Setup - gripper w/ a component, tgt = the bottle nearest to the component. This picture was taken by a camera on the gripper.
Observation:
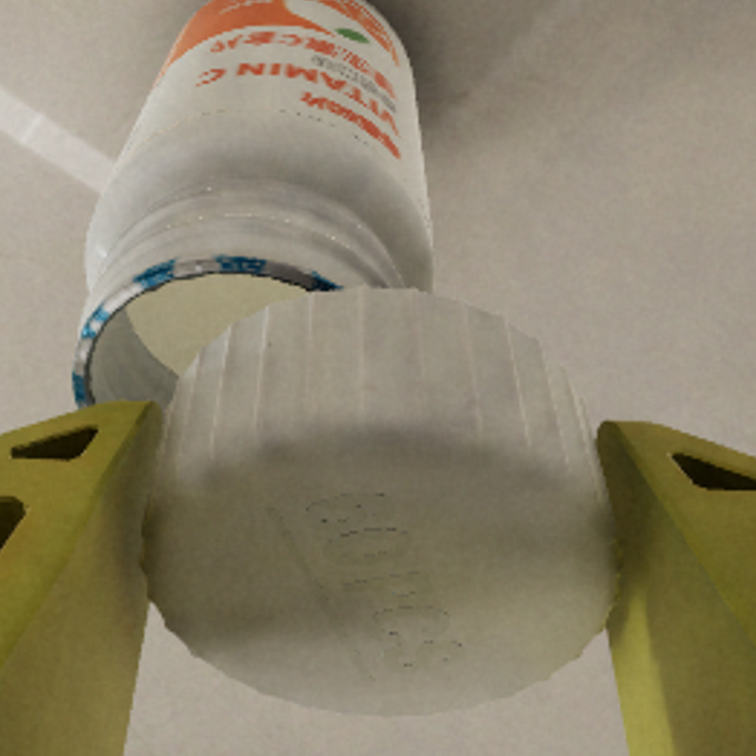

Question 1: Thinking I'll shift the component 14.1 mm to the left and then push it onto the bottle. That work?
Not yet. Tilt the component's tail end 3.3° toward the viewer, pivoting on its leading end. Then make that move, and push it straight on.
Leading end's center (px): (373,446)
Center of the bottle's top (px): (238,399)
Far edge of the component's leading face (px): (356,577)
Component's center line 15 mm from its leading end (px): (376,587)
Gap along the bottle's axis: 4.2 mm
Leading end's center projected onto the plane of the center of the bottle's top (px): (373,415)
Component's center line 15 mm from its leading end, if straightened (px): (375,581)
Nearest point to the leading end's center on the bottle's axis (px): (233,429)
